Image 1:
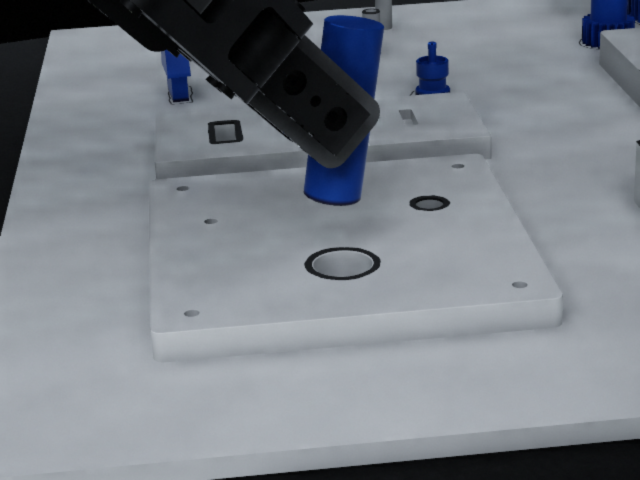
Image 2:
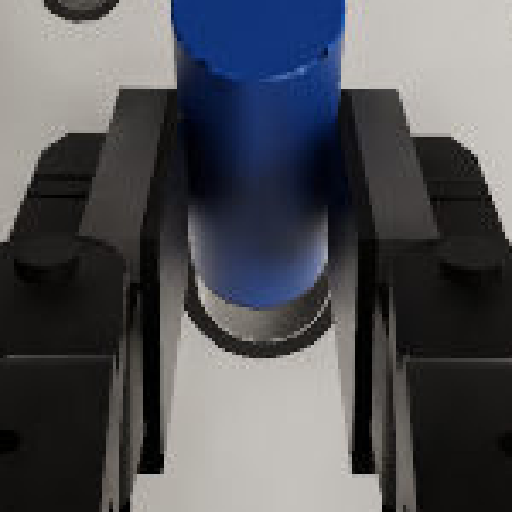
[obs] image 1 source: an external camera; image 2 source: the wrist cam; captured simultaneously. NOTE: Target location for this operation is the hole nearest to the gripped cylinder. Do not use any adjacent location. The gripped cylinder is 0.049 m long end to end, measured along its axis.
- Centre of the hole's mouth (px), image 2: (264,275)
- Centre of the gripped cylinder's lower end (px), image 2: (259,247)
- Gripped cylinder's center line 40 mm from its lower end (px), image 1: (350,55)
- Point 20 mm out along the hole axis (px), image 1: (339,197)
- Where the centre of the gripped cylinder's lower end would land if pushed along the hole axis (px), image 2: (261,292)
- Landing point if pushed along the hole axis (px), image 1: (335,264)
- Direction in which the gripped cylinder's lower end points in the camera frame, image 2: [0.00, 0.58, 0.81]

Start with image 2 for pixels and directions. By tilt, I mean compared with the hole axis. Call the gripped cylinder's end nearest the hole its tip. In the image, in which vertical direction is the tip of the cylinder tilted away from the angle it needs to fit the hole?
Down

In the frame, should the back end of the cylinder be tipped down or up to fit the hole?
down

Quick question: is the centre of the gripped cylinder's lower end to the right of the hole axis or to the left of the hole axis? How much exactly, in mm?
Left, 0.4 mm
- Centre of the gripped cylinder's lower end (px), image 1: (331,196)

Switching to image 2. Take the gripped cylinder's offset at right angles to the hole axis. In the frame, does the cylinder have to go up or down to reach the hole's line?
It has to go up in the frame.
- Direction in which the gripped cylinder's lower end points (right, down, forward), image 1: [-0.12, 0.93, 0.35]
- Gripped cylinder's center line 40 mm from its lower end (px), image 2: (258,60)
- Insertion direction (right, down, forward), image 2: [0.01, 0.43, 0.90]

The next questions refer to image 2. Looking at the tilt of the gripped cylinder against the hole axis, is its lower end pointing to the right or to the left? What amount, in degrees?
Left, 1 deg
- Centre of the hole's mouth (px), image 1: (342,263)
